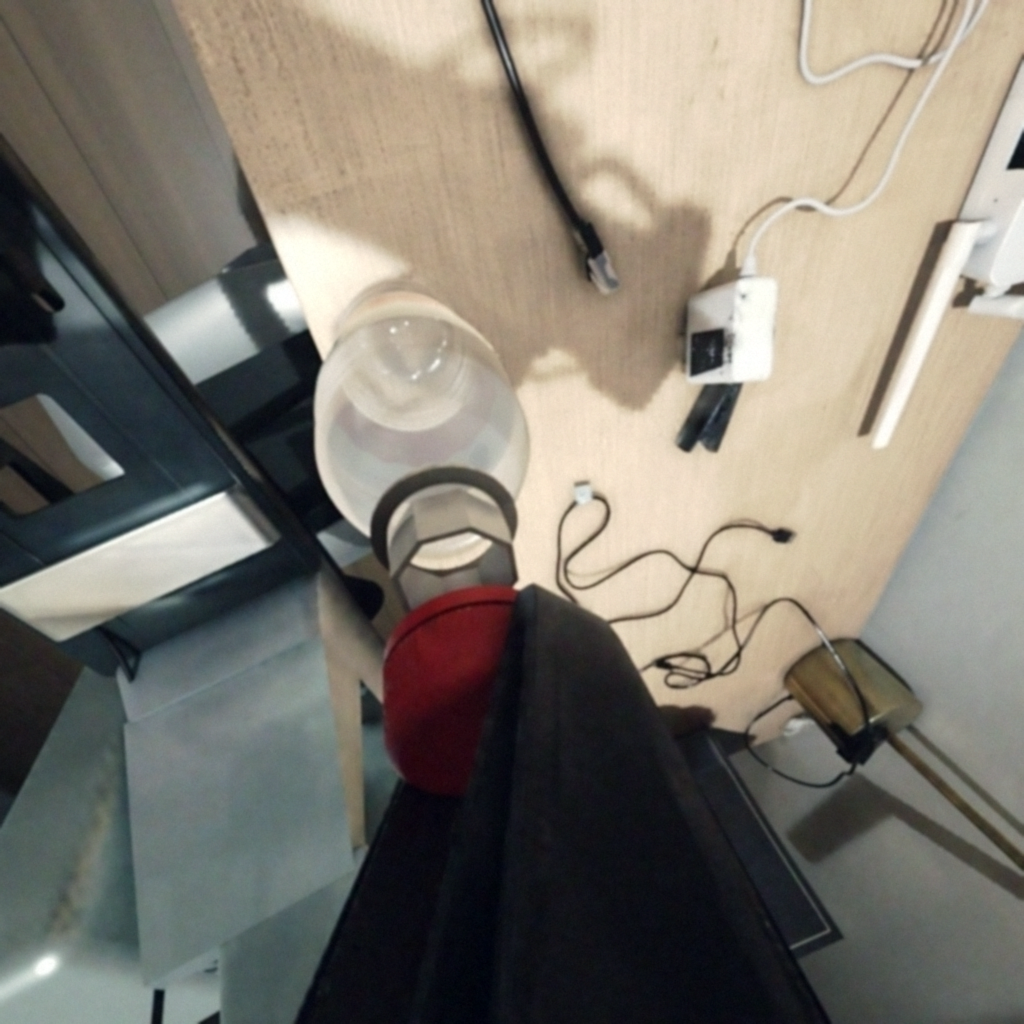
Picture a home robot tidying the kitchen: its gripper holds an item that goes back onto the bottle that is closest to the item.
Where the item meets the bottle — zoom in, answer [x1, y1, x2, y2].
[300, 430, 640, 770]
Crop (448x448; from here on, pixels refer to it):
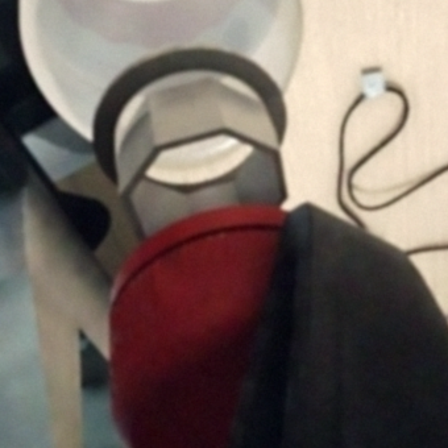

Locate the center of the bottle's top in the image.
(209, 197)

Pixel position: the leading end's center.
(231, 292)

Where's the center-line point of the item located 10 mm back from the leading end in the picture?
(243, 359)

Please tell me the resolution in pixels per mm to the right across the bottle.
6.8

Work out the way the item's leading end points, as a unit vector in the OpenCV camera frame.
[-0.22, -0.53, 0.82]

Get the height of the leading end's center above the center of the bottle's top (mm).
15 mm

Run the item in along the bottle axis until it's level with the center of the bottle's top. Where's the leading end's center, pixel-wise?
(212, 215)

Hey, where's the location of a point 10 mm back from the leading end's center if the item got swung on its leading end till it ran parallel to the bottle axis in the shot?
(247, 360)

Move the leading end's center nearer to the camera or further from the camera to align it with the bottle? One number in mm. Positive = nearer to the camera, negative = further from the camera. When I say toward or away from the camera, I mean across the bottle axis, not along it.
4

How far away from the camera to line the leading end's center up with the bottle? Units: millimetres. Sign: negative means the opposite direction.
-4

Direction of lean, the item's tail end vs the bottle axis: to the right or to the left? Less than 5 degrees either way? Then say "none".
none

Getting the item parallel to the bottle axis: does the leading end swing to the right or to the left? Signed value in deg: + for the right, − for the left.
-2

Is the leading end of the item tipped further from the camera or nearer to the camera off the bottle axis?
further
